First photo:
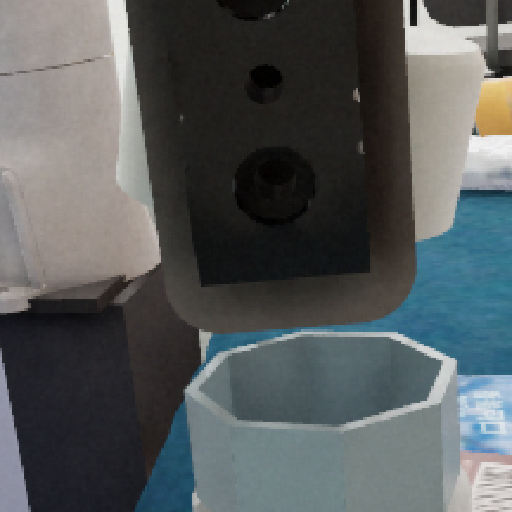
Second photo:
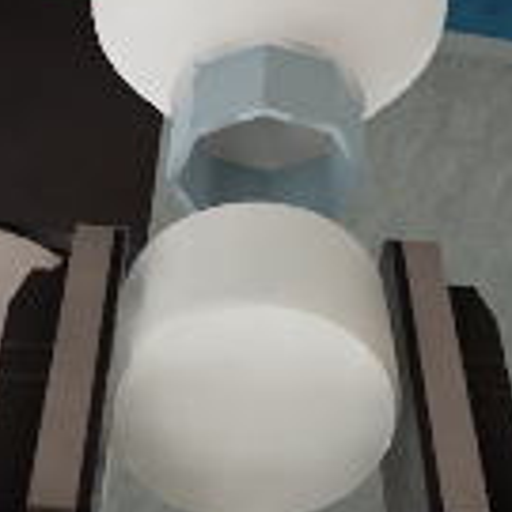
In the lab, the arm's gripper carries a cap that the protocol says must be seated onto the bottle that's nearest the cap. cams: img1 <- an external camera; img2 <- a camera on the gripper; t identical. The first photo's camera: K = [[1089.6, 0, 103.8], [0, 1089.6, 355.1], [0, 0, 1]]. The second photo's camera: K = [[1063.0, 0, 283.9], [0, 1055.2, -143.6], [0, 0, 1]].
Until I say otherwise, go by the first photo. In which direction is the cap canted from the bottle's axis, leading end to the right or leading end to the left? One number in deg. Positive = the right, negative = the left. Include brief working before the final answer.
Leading end at (282, 193)
10 mm back along its center line: (296, 99)
If it were straight, that would be at (274, 99)
The difference has a component of 22.2 px to the right
At about 9.73 px/mm, that's 22.2 / 9.73 = 2.3 mm
Its tail end leans asin(2.3 / 10) = 13° that way, so its leading end points to the left
Answer: -13
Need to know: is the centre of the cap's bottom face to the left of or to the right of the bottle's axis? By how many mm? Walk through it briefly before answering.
Leading end at (282, 193), bottle at (319, 375)
Gap along the axis ≈ 20.9 mm
Pushed straight on, it lands at (296, 372)
Its miss has a component of 22.6 px to the left
Scale that way ≈ 8.94 px/mm
Offset = 22.6 / 8.94 = 2.5 mm
Answer: 2.5 mm left
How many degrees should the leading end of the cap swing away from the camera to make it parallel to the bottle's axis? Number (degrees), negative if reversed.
-1
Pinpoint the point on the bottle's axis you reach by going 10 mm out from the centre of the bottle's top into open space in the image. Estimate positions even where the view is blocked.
(313, 291)
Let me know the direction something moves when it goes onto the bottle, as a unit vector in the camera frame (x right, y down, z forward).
[0.14, 0.93, 0.35]
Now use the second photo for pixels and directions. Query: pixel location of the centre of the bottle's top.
(267, 179)
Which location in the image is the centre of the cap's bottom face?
(253, 312)
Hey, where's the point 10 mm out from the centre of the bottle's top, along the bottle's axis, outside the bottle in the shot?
(266, 234)
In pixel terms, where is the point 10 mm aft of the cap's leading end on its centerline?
(253, 369)
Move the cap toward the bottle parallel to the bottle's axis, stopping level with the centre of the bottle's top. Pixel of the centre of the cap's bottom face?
(256, 190)
